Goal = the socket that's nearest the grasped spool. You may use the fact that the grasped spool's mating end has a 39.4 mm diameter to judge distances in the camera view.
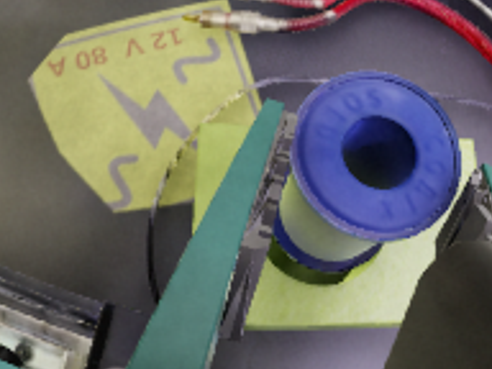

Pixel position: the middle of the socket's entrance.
(322, 218)
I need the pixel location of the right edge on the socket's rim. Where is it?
(386, 221)
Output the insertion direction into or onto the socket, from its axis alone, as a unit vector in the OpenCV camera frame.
[-0.19, 0.35, 0.91]
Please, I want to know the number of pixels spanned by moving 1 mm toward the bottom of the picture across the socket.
3.1
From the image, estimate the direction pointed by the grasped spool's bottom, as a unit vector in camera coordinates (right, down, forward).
[-0.18, 0.33, 0.93]
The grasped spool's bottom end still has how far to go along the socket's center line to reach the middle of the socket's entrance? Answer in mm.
Unclear from this far: roughly 0 to 5 mm. A closer look would settle it.
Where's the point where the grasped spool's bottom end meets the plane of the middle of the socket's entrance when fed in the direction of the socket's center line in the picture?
(329, 211)
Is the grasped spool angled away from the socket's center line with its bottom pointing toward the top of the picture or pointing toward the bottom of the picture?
Up
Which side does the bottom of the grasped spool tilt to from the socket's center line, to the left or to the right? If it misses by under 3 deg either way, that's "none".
none
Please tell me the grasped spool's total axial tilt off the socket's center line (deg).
2 deg
